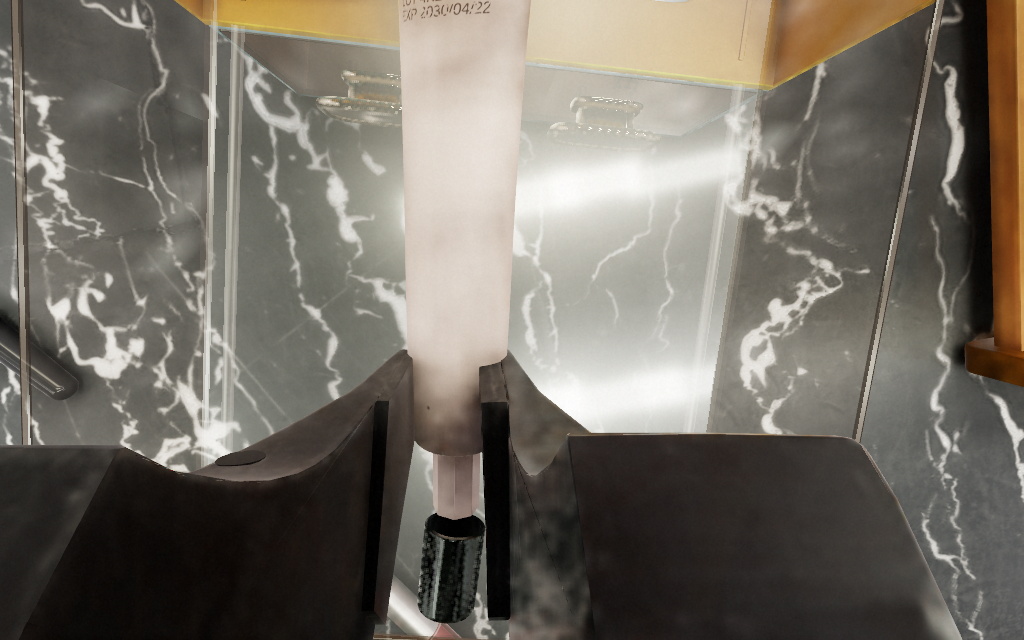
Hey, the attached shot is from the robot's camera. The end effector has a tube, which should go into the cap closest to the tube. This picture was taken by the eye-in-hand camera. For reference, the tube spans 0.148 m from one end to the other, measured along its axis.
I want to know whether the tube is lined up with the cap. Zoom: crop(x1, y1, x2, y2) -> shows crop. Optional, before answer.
crop(360, 340, 590, 570)
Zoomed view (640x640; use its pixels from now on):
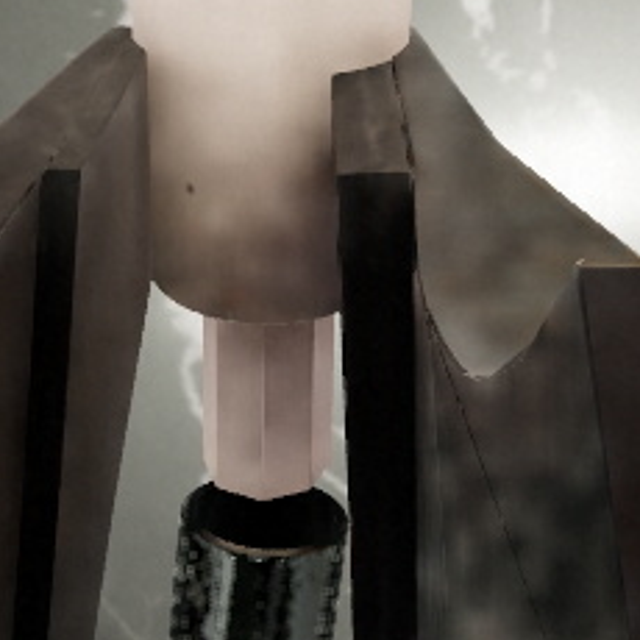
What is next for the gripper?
Swing the tube's back end 5° right and 11° away from the camera, pivoting on its leading end. Shift the tube 2 mm toward the camera. Then guide it straight in.
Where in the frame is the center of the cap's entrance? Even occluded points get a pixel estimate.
(265, 513)
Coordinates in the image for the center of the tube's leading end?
(267, 459)
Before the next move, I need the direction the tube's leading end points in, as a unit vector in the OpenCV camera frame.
[-0.04, 0.95, 0.30]
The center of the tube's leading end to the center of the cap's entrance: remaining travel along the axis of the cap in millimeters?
5 mm
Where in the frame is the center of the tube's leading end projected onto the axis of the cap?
(271, 467)
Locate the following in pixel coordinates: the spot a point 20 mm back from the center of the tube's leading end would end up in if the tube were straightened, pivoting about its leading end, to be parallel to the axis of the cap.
(289, 273)
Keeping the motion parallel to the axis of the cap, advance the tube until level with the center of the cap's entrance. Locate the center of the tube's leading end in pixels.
(262, 505)
